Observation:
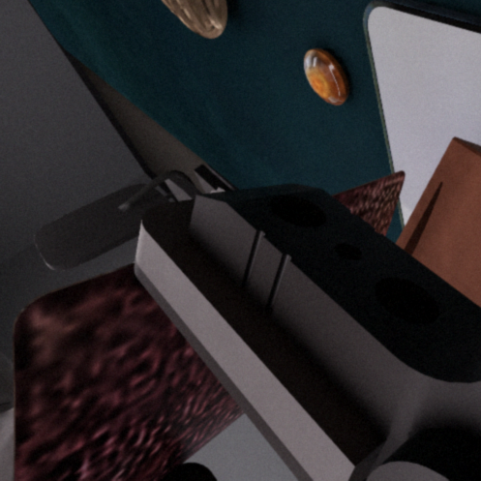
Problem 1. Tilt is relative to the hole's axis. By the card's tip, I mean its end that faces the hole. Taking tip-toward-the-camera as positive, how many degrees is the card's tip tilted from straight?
-14 degrees
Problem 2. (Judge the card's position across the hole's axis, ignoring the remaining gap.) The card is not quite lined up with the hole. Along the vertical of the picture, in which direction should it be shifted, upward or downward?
Downward
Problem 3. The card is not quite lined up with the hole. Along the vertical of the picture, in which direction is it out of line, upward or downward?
Upward
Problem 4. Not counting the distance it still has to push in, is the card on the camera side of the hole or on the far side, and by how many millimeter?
On the far side, 0.6 mm.
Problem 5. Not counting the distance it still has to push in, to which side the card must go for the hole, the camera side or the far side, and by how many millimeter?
To the camera side, 0.6 mm.
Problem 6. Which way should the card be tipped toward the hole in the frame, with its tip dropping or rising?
dropping
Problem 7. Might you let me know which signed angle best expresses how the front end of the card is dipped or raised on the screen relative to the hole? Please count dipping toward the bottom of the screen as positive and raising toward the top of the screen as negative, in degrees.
-19°
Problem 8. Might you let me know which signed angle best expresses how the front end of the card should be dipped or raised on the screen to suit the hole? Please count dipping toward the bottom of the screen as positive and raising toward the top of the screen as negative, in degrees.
+19°
